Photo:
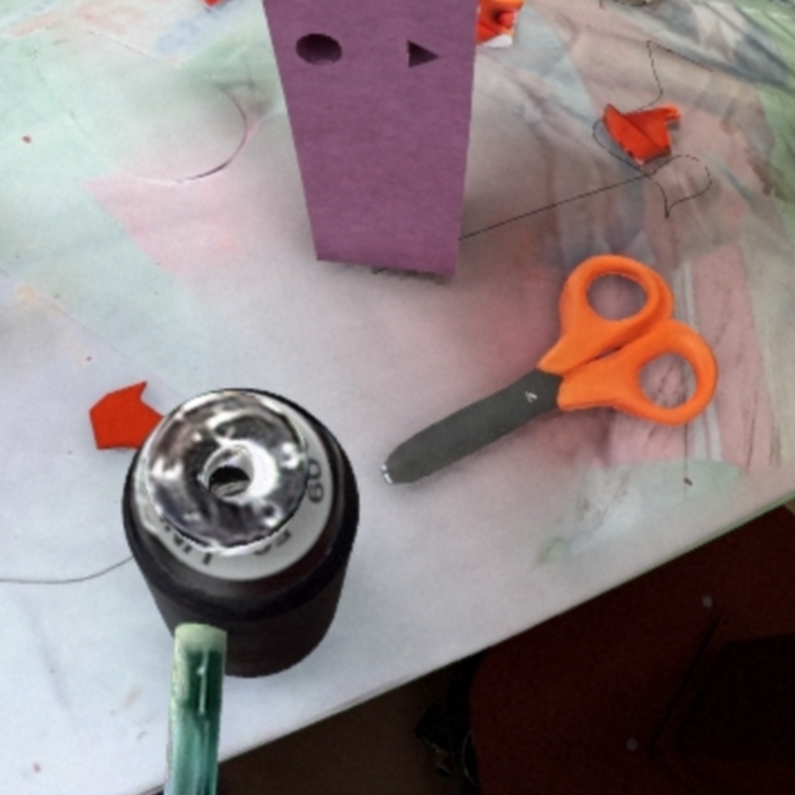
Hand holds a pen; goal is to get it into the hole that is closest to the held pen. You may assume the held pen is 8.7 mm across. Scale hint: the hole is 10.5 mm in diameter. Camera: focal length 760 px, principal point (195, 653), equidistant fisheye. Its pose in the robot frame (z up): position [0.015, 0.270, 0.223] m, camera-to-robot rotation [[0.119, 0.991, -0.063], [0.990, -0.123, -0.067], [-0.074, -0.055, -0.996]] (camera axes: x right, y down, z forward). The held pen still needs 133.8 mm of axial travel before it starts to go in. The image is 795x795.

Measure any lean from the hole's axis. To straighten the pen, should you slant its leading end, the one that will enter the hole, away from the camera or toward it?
away

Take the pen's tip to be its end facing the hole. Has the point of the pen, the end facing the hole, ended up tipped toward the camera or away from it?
Toward the camera

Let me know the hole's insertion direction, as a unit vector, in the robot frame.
[-0.95, 0.30, 0.00]

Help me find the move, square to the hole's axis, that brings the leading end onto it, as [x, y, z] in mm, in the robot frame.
[0.6, 2.0, 2.0]

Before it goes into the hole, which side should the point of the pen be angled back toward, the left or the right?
It should be angled back toward the right.

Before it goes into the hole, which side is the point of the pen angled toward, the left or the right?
It's angled toward the left.

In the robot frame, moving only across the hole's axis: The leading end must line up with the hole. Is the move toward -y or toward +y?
+y

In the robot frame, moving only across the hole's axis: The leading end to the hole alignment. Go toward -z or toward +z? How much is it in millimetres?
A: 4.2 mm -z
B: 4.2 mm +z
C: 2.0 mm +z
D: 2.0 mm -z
C

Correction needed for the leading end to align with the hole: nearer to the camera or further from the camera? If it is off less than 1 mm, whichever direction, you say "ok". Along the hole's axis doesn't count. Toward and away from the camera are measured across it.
nearer

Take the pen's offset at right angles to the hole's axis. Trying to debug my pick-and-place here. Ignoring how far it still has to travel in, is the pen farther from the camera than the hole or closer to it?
Farther

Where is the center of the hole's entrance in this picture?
(318, 49)

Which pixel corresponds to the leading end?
(201, 624)

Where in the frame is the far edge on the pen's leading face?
(201, 625)

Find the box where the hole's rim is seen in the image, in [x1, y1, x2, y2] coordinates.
[295, 33, 342, 65]

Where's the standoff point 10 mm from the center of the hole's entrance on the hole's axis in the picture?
(314, 76)

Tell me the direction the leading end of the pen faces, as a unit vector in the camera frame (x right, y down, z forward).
[0.07, -1.00, -0.02]

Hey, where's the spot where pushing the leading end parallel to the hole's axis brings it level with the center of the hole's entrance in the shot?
(309, 54)

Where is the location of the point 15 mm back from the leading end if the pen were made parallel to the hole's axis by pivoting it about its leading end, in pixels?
(184, 711)
